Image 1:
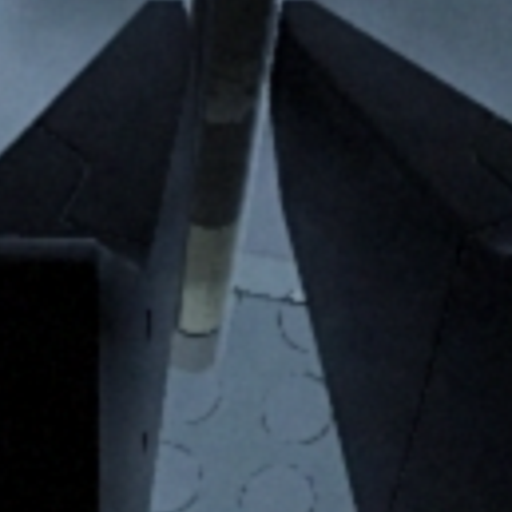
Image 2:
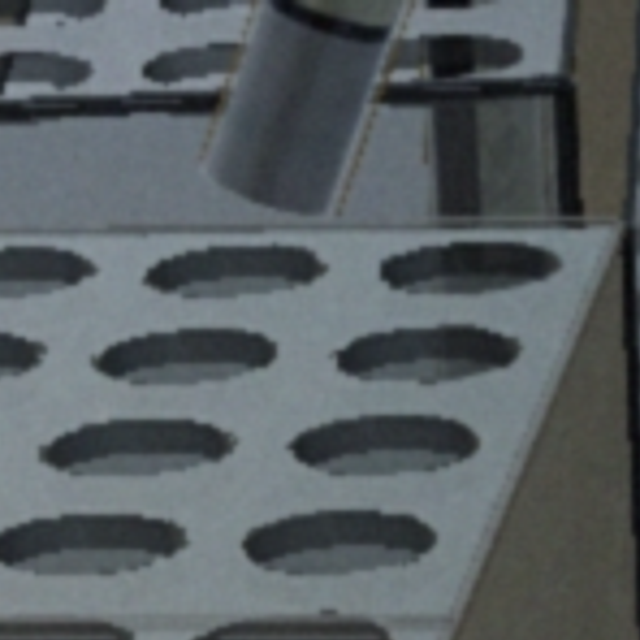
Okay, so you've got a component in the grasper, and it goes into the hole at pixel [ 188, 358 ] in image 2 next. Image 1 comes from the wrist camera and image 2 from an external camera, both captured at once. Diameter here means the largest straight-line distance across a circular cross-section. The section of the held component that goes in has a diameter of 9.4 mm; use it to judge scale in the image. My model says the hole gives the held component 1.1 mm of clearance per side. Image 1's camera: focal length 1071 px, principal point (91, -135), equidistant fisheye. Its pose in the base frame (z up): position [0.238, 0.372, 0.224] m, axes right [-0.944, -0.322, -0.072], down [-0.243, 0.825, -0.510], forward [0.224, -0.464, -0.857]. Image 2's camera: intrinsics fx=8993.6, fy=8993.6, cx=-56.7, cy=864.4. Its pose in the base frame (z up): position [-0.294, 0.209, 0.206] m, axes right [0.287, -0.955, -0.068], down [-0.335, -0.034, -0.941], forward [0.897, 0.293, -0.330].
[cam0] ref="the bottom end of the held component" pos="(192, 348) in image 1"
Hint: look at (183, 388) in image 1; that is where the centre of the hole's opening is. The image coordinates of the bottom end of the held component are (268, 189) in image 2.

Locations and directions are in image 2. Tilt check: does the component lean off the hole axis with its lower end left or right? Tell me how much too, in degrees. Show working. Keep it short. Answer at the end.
Lower end at (268, 189)
10 mm back along its center line: (319, 44)
If it were straight, that would be at (260, 36)
The difference has a component of 58.5 px right
At about 15.84 px/mm, that's 58.5 / 15.84 = 3.7 mm
Its top leans asin(3.7 / 10) = 22° that way, so its lower end points left
Answer: 22° left
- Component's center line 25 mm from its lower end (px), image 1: (203, 266)
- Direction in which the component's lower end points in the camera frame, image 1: [0.02, 0.79, 0.61]
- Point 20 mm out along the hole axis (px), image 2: (169, 54)
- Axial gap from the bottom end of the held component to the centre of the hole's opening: 11.1 mm
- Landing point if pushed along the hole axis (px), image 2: (278, 356)
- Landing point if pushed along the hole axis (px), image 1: (191, 353)
